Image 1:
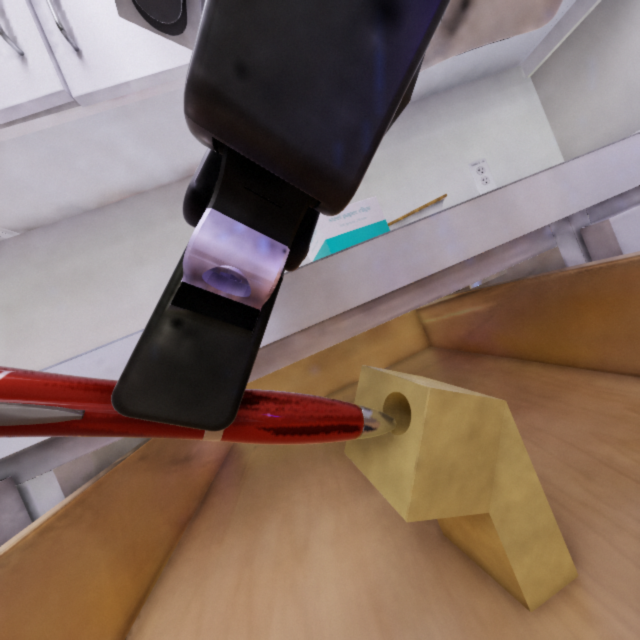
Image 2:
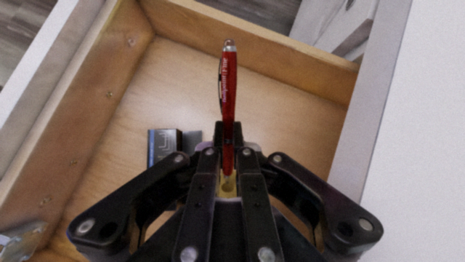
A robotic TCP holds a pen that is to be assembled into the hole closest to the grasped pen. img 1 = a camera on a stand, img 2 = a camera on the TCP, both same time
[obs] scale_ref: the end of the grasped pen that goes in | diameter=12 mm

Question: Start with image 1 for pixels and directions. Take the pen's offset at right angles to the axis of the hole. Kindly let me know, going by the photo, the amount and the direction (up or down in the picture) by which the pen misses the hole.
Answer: Down, 3 mm
